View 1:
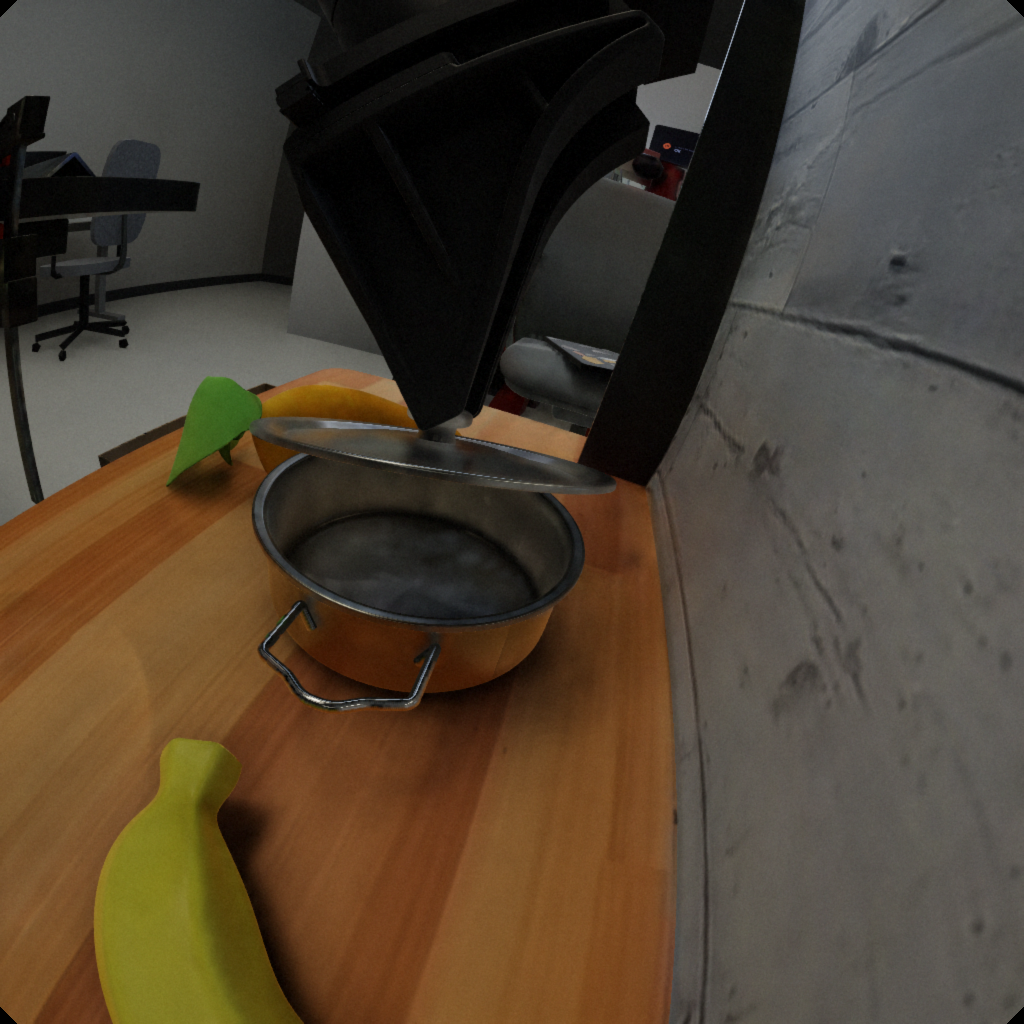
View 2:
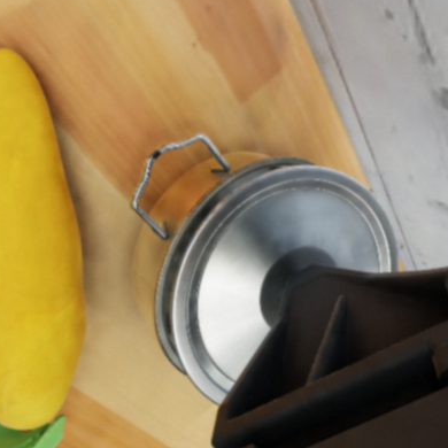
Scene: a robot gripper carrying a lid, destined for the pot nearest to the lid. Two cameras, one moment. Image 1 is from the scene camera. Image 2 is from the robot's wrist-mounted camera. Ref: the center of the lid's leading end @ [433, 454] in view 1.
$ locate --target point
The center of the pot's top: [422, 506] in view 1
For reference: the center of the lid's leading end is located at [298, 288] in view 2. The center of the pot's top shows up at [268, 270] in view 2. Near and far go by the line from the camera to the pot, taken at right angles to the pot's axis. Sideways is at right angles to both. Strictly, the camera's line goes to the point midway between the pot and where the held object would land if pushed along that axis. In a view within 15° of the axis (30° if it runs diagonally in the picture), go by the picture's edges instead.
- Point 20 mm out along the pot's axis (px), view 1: [434, 444]
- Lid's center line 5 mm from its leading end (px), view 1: [436, 436]
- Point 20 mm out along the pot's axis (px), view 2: [299, 290]
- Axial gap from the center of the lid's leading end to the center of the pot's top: 17.6 mm
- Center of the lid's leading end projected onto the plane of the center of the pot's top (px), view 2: [270, 271]
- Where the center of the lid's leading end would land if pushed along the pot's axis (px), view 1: [423, 509]
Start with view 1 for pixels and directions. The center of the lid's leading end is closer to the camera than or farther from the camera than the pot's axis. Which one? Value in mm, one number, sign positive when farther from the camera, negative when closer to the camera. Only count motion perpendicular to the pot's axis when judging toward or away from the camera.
-1.6
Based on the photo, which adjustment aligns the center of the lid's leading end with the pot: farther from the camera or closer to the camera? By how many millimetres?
Farther, 1.6 mm
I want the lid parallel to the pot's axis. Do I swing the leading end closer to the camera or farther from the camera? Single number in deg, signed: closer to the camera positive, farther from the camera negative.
-18
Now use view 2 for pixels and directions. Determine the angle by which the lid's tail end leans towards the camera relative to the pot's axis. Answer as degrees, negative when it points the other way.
18
